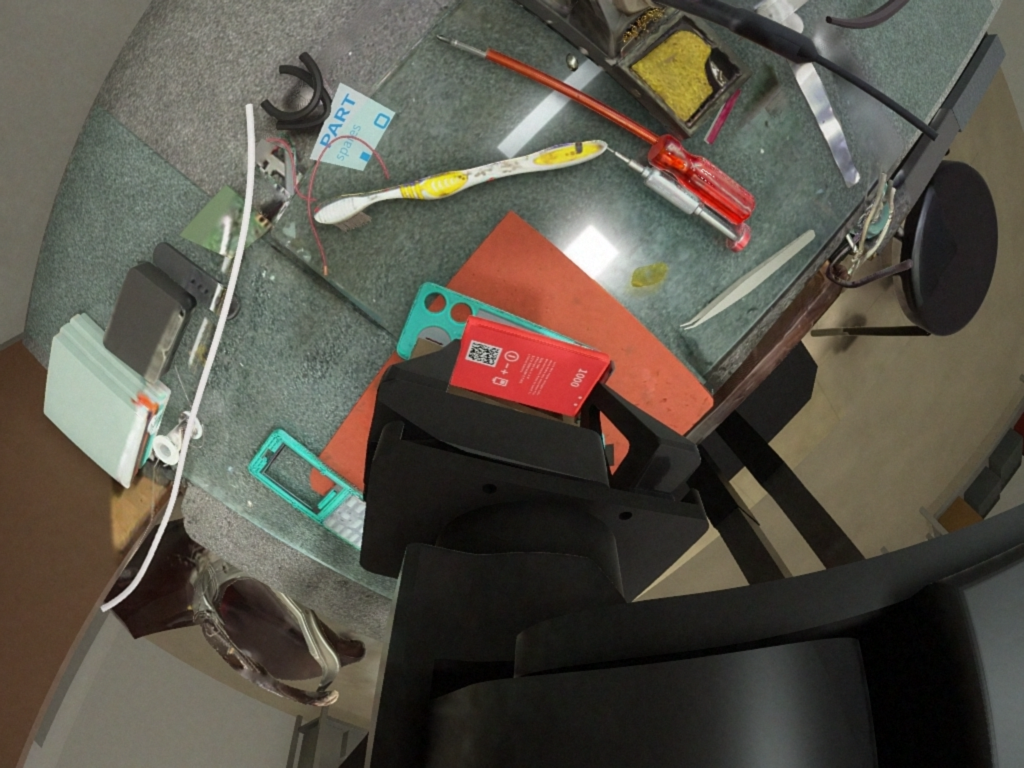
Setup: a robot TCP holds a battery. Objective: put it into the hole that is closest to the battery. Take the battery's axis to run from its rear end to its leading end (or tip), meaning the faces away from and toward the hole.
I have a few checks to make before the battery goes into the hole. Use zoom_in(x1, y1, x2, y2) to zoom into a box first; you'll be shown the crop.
zoom_in(380, 200, 650, 470)
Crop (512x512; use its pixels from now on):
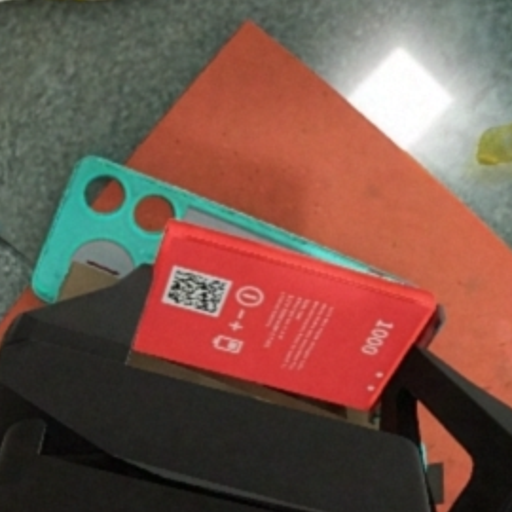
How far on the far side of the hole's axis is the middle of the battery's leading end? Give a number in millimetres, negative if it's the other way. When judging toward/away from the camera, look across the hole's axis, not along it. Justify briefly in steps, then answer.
Leading end at [255, 379], hole at [233, 362]
Gap along the axis ≈ 4.4 mm
Pushed straight in, it lands at [248, 390]
Its miss has a component of 16.3 px closer to the camera
Scale that way ≈ 2.23 px/mm
Offset = 16.3 / 2.23 = 7.3 mm
Answer: -7.3
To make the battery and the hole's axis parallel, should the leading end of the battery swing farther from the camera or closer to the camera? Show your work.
If it were straight, the battery would be seen about 53° from end-on
It's seen about 44° from end-on
Its rear end leans 53 - 44 = 9° closer to the camera, so its leading end points farther from the camera
Answer: Closer
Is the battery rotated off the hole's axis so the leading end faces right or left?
Right
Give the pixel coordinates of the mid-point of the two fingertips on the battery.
[273, 321]
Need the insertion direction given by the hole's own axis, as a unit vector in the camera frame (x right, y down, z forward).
[-0.42, 0.70, 0.58]
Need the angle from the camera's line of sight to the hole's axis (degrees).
53°
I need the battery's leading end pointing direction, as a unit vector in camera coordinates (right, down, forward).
[-0.30, 0.65, 0.70]
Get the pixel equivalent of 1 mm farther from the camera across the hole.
2.2
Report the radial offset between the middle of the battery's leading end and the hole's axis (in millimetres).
10.5 mm
